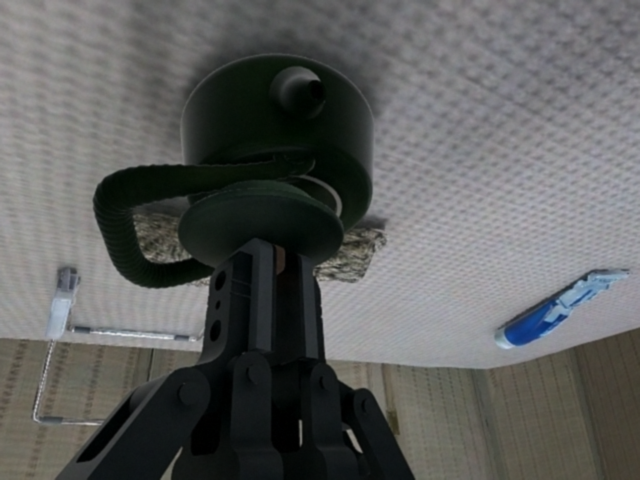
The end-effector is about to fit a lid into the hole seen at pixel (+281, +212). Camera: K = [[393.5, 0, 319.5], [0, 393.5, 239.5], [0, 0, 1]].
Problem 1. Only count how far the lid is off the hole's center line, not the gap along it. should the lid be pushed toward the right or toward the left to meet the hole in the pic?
toward the right

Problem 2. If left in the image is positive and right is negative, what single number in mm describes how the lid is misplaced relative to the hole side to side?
+8 mm

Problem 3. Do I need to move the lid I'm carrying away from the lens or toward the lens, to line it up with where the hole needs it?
I need to move it away from the lens.
